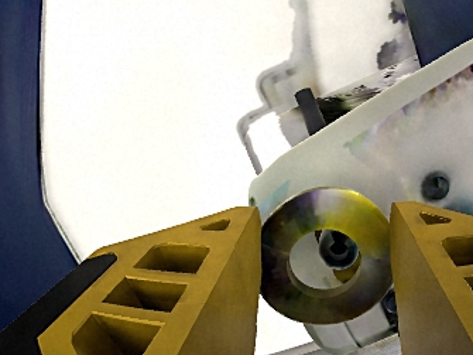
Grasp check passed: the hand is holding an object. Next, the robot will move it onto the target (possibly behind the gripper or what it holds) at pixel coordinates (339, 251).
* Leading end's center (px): [323, 256]
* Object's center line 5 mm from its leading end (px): [323, 263]
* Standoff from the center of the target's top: 11 mm
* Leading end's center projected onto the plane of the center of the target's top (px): [324, 245]
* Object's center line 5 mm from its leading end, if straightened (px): [323, 262]
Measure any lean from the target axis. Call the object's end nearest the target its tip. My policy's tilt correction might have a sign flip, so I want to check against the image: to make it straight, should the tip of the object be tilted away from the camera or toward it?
The tip should be tilted away from the camera.
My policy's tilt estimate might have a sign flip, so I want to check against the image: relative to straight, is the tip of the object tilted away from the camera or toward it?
The tip is tilted toward the camera.
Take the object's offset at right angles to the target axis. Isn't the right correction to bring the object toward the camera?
No
